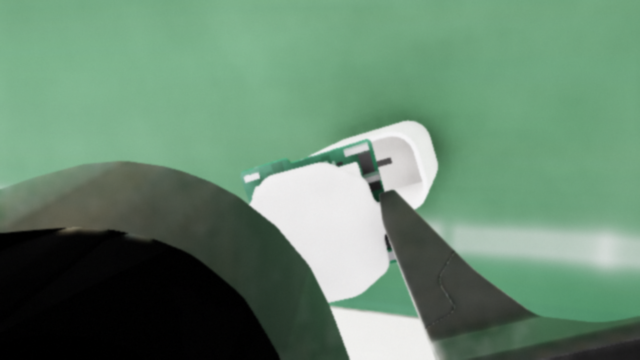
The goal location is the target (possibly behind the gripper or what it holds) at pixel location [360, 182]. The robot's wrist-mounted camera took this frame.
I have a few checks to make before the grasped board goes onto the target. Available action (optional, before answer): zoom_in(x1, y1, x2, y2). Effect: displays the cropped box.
zoom_in(200, 20, 520, 340)
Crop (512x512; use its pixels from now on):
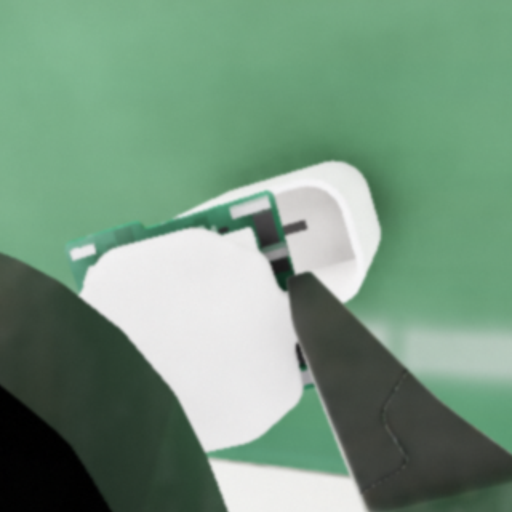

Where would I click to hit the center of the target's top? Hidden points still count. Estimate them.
(257, 259)

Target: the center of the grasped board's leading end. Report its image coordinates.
(198, 320)

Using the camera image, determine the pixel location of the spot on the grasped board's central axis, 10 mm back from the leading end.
(194, 344)

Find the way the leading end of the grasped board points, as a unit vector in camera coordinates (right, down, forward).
[0.07, -0.31, 0.95]

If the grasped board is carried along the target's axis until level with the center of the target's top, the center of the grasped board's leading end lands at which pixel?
(247, 273)

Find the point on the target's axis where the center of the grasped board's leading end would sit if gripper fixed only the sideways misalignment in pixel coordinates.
(209, 303)

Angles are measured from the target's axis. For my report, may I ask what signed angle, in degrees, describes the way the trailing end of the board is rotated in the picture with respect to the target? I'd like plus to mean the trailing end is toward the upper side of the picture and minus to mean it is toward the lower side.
-7°

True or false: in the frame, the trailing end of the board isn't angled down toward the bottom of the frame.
False

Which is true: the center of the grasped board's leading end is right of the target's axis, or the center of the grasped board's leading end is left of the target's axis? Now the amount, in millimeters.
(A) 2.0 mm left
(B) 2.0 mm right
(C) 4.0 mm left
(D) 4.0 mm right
A

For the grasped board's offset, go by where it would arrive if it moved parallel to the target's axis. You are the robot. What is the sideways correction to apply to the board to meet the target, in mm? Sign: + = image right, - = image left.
+2.0 mm

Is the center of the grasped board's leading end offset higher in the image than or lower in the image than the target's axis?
Lower
